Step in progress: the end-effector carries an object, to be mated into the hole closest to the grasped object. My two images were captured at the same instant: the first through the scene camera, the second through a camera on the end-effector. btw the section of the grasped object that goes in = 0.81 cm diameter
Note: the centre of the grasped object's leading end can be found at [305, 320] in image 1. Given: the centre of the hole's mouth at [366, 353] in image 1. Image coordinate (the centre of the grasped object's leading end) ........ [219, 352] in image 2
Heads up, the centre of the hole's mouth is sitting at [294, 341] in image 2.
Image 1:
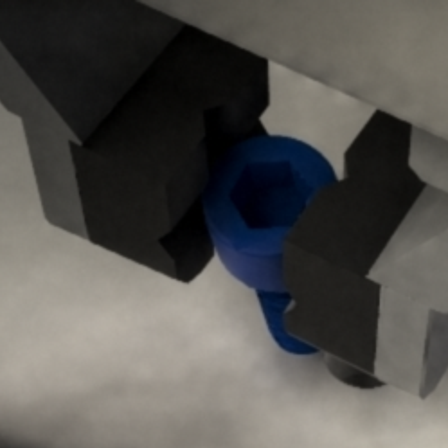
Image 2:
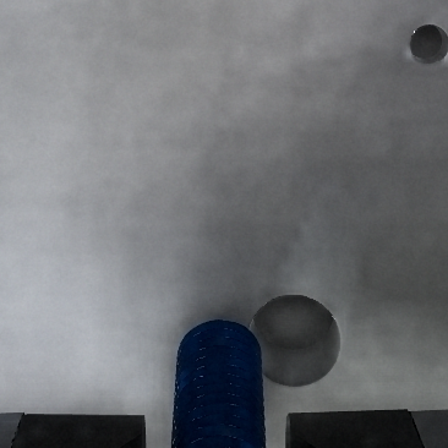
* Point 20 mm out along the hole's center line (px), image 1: [367, 229]
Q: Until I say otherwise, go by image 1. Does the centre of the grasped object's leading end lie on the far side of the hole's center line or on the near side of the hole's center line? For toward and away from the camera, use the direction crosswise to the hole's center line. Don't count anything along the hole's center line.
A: Far side
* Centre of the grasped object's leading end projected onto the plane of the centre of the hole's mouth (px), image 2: [220, 344]
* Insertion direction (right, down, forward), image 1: [-0.08, 0.57, 0.82]
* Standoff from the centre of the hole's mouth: 2 mm
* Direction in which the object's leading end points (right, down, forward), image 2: [0.02, -0.28, 0.96]
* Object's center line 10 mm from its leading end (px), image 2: [218, 424]
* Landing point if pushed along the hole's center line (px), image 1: [306, 331]
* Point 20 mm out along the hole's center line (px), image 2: [297, 435]
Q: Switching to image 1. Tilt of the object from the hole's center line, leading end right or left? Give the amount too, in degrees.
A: 5 degrees right
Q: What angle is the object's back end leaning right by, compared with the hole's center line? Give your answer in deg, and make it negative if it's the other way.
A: -5
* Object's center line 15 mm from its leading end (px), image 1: [288, 258]
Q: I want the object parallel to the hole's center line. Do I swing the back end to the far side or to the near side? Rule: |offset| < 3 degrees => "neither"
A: Far side
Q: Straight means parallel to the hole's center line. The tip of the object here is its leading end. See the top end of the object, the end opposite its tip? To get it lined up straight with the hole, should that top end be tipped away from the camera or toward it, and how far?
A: Away from the camera, 15 degrees.
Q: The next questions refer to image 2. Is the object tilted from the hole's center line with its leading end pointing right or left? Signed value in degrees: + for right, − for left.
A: -4
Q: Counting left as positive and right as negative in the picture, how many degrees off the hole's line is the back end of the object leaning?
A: -4°
